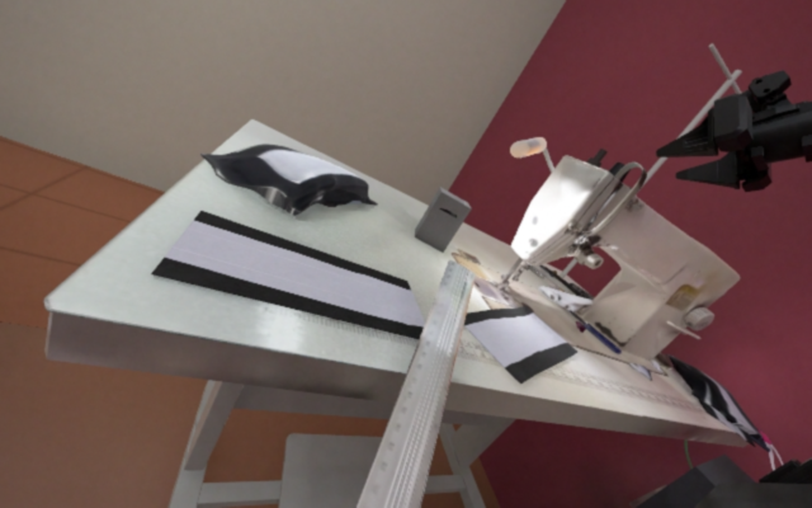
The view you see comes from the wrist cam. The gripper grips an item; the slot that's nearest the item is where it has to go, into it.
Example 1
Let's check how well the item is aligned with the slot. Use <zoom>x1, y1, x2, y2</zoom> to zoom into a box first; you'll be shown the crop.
<zoom>390, 190, 560, 360</zoom>
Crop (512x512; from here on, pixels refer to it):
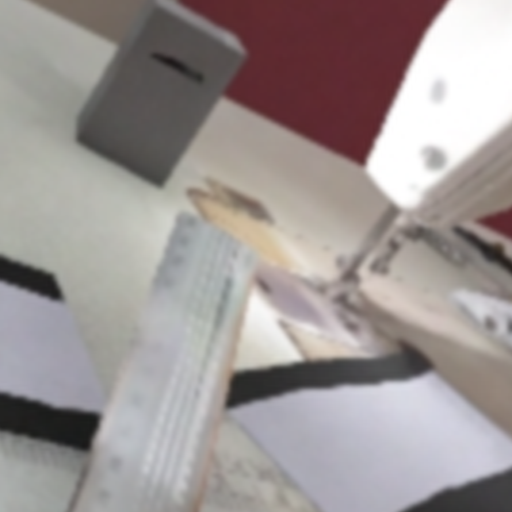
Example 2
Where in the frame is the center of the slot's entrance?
[177, 65]
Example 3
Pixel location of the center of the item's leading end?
[220, 231]
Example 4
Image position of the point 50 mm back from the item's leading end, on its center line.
[188, 337]
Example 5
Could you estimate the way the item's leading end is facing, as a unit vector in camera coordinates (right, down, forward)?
[0.32, -0.55, 0.77]
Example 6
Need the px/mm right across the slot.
1.9
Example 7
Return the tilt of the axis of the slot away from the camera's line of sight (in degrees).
15°
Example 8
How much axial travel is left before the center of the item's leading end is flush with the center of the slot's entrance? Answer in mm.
Unclear when looking along the axis: roughly 176 to 226 mm. A look from the side would help.
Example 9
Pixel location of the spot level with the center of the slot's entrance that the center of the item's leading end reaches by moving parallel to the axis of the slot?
[174, 71]
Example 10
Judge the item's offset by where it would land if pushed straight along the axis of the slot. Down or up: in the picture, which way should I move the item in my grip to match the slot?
up
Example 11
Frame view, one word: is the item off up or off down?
down
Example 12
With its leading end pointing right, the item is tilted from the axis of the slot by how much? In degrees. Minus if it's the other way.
16
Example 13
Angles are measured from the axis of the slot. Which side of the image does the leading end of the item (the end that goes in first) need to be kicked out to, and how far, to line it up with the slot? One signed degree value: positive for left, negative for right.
16°
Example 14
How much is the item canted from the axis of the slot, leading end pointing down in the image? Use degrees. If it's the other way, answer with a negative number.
-13
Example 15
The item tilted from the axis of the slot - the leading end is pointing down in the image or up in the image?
Up
